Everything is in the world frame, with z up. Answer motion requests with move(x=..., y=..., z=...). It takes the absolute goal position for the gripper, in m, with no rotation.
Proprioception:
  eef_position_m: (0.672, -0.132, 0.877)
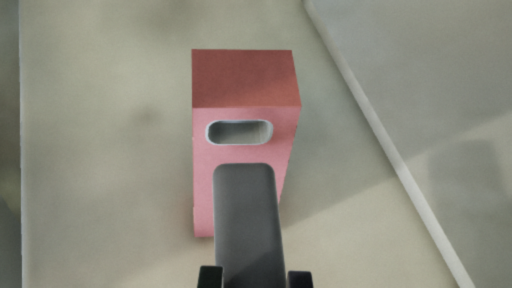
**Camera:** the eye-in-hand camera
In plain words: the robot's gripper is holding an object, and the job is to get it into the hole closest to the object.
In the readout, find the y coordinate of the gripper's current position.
-0.132
